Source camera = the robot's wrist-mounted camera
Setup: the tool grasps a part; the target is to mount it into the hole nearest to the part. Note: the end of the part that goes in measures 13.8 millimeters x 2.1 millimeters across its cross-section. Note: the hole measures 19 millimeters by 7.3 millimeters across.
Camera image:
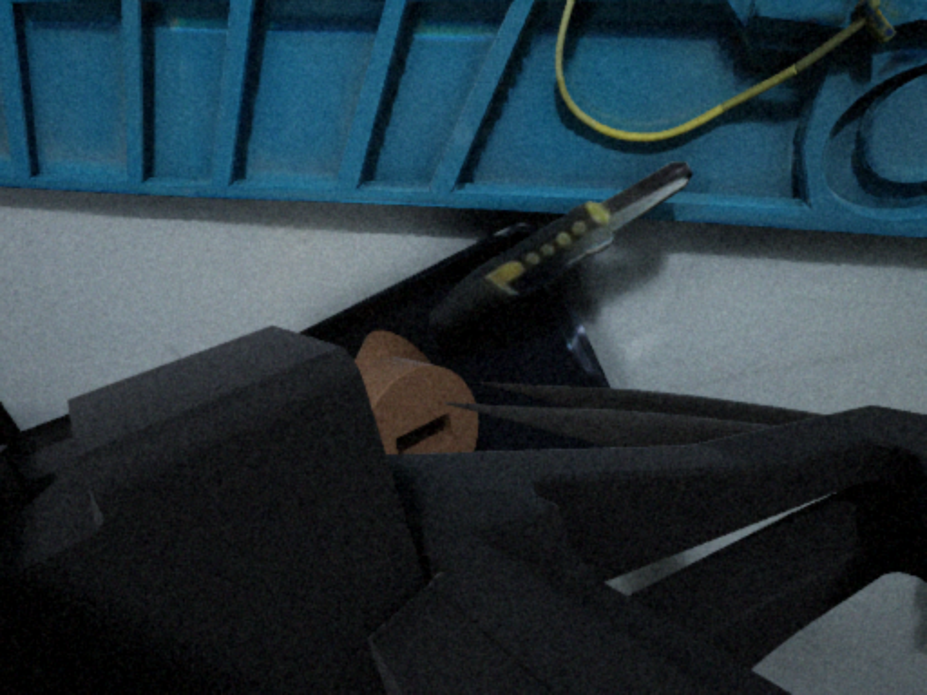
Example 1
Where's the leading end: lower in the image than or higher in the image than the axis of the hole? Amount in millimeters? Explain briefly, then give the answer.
Leading end at (463, 392), hole at (425, 437)
Gap along the axis ≈ 16.3 mm
Pushed straight in, it lands at (425, 381)
Its miss has a component of 52.1 px up in the image
Scale that way ≈ 3.65 px/mm
Offset = 52.1 / 3.65 = 14.3 mm
Answer: higher, 14.3 mm
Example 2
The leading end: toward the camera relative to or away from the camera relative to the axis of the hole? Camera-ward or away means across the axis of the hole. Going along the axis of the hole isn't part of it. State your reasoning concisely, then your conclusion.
Leading end at (463, 392), hole at (425, 437)
Gap along the axis ≈ 16.3 mm
Pushed straight in, it lands at (425, 381)
Its miss has a component of 18.2 px toward the camera
Scale that way ≈ 2.84 px/mm
Offset = 18.2 / 2.84 = 6.4 mm
Answer: toward
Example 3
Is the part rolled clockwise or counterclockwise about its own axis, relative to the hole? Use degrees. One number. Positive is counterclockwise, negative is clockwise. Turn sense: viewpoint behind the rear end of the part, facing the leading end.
0
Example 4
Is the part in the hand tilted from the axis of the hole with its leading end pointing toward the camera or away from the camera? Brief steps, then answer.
If it were straight, the part would be seen about 42° from end-on
It's seen about 48° from end-on
Its rear end leans 48 - 42 = 6° away from the camera, so its leading end points toward the camera
Answer: toward
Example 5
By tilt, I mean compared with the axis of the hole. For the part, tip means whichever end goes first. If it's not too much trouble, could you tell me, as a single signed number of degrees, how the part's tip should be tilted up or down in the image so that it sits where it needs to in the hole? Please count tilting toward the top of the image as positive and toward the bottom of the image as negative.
+5°
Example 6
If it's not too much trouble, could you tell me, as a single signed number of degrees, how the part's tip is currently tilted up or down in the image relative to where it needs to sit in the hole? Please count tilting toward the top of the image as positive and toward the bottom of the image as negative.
-5°
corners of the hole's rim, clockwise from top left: (394, 439), (449, 412), (453, 434), (400, 463)
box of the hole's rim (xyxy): [394, 412, 453, 463]
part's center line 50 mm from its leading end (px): (659, 423)
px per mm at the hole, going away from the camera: 2.8
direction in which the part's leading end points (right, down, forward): [-0.74, -0.06, 0.67]
